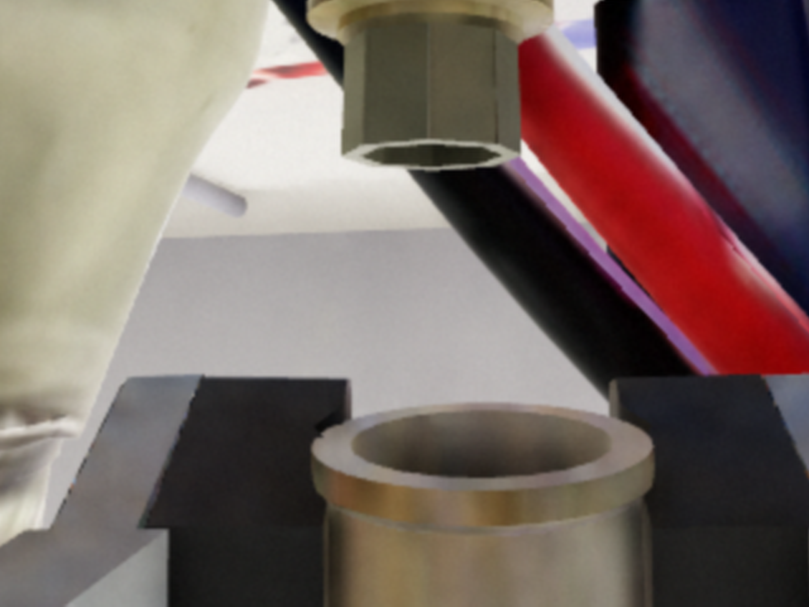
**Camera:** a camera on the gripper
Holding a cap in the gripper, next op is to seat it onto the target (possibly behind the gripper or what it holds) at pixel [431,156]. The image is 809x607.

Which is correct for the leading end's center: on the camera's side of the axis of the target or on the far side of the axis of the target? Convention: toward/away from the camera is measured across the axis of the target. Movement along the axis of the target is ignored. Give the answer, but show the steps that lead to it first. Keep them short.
Leading end at (481, 440), target at (431, 156)
Gap along the axis ≈ 17.5 mm
Pushed straight on, it lands at (475, 119)
Its miss has a component of 35.8 px towards the camera
Scale that way ≈ 2.51 px/mm
Offset = 35.8 / 2.51 = 14.3 mm
=> Camera's side
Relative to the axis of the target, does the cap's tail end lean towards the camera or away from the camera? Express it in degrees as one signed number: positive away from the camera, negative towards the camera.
10
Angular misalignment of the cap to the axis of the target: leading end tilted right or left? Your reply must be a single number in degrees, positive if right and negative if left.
0
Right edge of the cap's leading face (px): (650, 438)
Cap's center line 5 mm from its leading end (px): (483, 545)
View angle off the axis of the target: 81°
